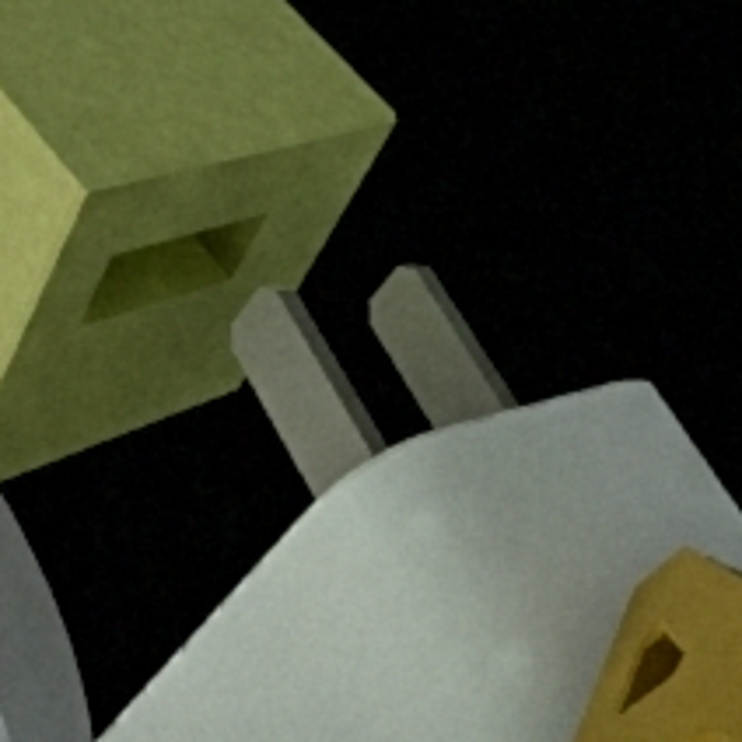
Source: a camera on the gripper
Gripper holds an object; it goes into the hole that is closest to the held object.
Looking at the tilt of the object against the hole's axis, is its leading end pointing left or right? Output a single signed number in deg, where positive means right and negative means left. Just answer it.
+10.0

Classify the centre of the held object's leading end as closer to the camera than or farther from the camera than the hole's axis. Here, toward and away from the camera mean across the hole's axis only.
closer

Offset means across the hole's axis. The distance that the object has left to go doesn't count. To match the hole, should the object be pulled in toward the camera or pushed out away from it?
Pushed out
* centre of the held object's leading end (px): [325, 292]
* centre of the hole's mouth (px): [175, 268]
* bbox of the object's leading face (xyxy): [223, 253, 421, 334]
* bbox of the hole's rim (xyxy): [76, 212, 268, 328]
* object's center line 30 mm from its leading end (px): [563, 687]
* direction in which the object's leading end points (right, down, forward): [-0.49, -0.76, 0.42]
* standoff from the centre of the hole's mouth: 10.4 mm
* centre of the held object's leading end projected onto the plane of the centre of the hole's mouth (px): [234, 190]
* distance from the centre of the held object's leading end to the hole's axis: 7.6 mm
